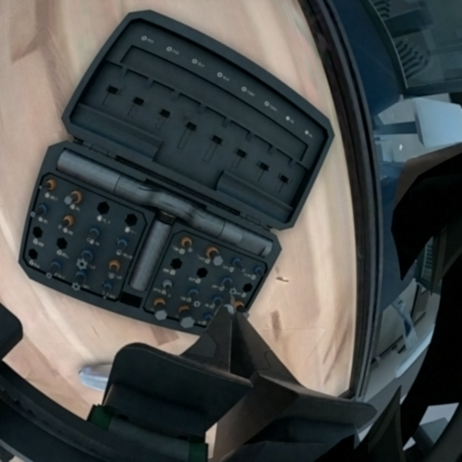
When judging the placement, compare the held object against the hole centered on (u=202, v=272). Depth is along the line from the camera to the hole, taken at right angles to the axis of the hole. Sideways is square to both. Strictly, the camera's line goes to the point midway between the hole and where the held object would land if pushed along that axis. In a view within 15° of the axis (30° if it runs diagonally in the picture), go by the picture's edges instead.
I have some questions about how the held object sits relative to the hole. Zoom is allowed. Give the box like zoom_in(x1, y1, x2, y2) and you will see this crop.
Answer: zoom_in(160, 240, 260, 340)
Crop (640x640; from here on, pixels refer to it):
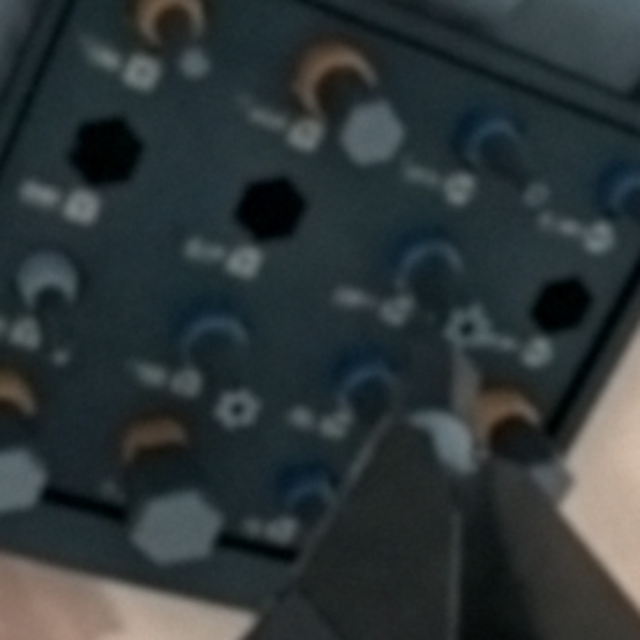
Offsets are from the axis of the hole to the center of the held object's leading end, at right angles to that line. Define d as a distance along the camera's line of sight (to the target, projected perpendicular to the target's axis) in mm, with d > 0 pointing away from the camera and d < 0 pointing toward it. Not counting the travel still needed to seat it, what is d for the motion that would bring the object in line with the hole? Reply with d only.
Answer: -6.0
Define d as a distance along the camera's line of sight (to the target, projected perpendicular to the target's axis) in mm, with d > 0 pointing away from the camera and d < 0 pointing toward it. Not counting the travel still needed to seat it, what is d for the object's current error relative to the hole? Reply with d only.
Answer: 6.0
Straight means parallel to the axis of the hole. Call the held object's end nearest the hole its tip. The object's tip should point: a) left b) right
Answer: a
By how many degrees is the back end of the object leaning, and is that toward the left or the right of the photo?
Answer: 19.4°, toward the left.
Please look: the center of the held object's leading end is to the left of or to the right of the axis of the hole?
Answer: right
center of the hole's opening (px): (270, 210)
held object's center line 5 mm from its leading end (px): (433, 406)
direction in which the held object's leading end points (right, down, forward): [0.01, -0.36, 0.93]
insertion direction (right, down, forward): [-0.31, -0.26, 0.91]
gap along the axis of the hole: 29.1 mm
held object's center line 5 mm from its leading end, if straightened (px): (453, 400)
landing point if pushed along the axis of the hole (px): (348, 227)
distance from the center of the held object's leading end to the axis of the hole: 8.5 mm
